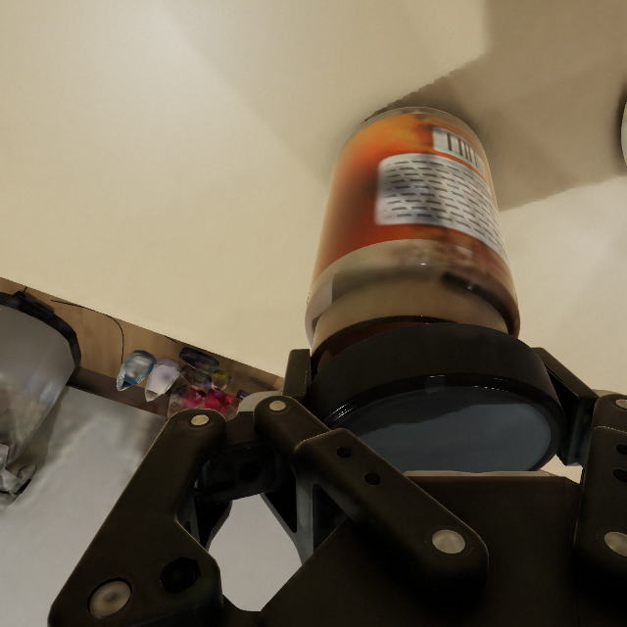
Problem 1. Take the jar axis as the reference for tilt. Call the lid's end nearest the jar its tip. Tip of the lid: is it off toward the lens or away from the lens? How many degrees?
Away from the lens, 2°
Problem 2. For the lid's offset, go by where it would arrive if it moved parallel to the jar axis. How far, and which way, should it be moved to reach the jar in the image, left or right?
4.7 mm left
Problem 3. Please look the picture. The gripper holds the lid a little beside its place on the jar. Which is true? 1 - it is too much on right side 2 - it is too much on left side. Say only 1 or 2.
1
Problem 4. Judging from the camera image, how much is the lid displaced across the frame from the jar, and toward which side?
4.7 mm toward the right
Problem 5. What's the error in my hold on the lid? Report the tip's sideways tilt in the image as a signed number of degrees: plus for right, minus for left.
-8°
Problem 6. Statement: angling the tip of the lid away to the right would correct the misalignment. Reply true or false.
true
